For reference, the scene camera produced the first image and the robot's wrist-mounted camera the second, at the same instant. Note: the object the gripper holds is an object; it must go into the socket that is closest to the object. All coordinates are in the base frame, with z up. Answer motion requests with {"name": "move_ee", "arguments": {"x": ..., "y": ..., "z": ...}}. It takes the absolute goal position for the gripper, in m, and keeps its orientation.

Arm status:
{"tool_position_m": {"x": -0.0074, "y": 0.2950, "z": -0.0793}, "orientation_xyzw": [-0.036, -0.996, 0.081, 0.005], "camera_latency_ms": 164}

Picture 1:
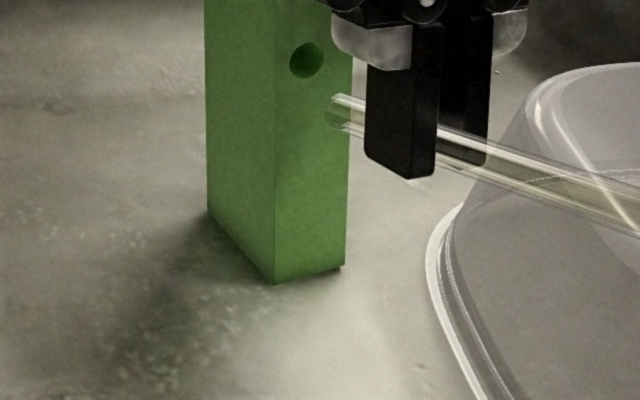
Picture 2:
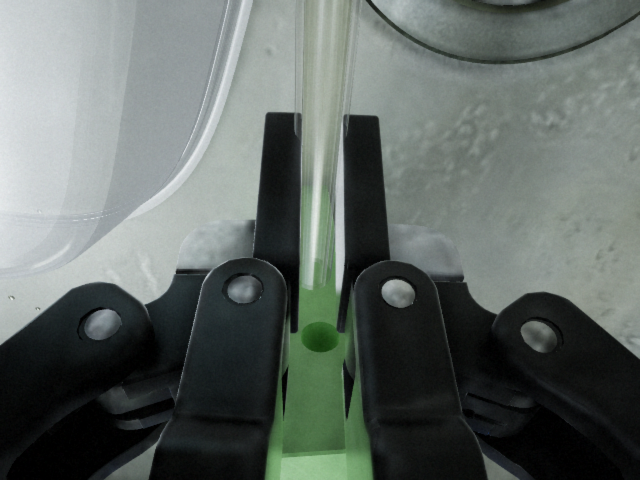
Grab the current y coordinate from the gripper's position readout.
0.2950
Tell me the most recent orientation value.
[-0.036, -0.996, 0.081, 0.005]
